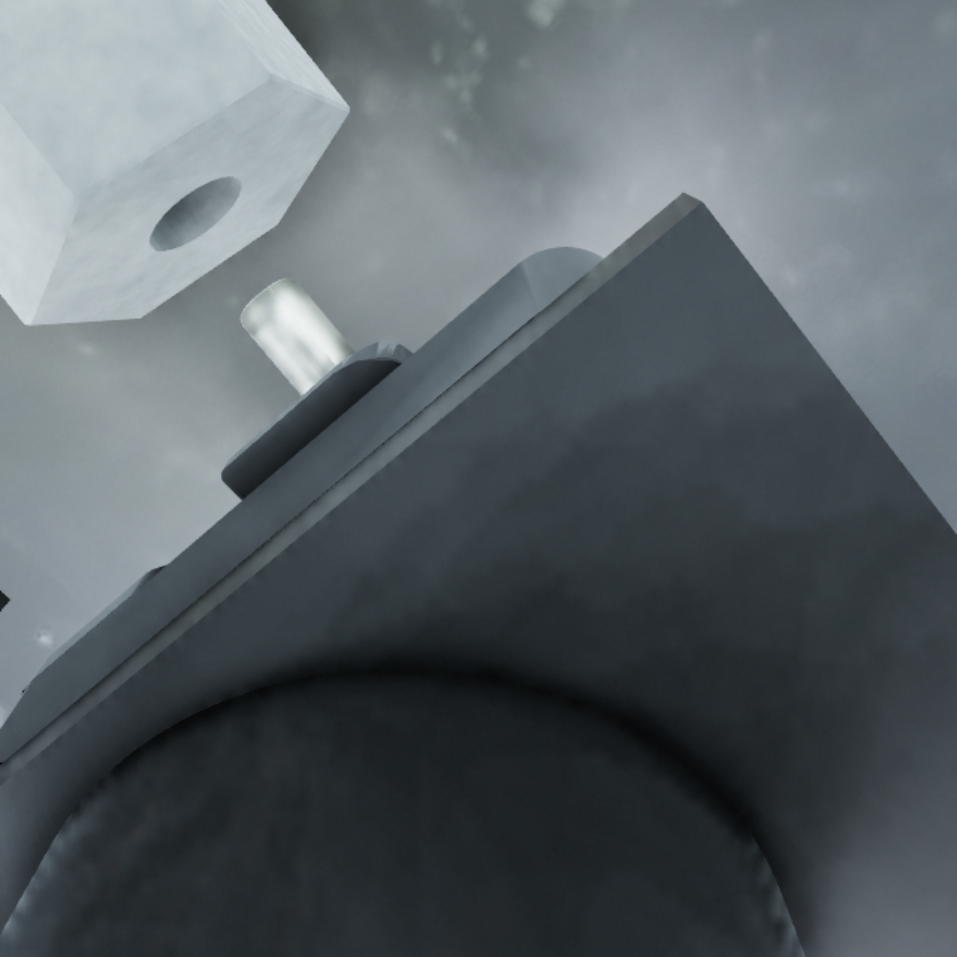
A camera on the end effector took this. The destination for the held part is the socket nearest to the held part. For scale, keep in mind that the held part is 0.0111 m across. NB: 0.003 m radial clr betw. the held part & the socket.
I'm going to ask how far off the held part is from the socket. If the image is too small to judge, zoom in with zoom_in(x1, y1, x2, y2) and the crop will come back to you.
zoom_in(50, 80, 360, 390)
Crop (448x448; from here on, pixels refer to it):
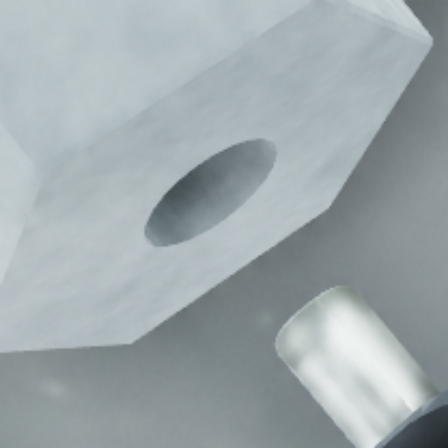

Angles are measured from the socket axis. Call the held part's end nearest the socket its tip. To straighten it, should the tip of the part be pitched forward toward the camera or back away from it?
The tip should be pitched back away from the camera.

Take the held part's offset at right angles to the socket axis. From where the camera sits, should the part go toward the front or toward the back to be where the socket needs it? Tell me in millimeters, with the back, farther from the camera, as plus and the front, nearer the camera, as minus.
-5 mm

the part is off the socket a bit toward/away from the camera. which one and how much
away, 5 mm
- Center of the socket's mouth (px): (211, 193)
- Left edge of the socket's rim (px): (147, 243)
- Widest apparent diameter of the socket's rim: 161 px
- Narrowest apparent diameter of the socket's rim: 59 px
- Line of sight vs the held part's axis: 79 deg
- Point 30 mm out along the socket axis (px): (385, 414)
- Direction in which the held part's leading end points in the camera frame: [-0.64, -0.77, -0.06]
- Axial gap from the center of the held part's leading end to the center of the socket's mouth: 15 mm
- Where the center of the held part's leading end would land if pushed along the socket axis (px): (225, 205)
